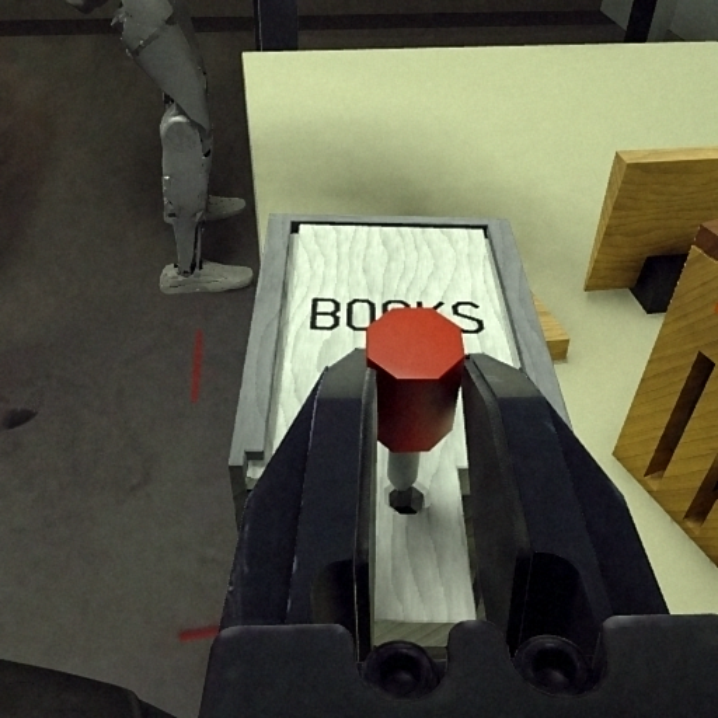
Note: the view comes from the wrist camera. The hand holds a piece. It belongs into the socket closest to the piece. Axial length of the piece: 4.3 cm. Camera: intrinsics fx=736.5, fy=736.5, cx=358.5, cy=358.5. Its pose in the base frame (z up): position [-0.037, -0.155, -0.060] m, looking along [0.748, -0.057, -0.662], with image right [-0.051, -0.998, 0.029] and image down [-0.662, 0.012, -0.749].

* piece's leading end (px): x=401, y=484
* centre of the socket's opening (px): x=406, y=496
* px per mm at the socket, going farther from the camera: 4.0
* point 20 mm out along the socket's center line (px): x=414, y=428
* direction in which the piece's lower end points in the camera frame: [-0.01, 0.65, 0.76]
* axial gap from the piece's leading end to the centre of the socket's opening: 3.2 mm
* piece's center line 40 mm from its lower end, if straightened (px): x=417, y=328
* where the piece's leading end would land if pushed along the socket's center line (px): x=400, y=494

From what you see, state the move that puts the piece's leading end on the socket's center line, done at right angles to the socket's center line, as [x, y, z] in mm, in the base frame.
[-0.5, -1.3, 0.0]

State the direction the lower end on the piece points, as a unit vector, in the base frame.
[0.14, -0.03, -0.99]

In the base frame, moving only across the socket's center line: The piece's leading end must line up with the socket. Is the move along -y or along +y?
-y

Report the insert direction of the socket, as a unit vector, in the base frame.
[0.00, 0.00, -1.00]

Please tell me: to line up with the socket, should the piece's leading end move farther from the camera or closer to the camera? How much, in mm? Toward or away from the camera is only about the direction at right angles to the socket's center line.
closer, 0.3 mm

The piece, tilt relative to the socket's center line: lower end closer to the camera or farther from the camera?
farther
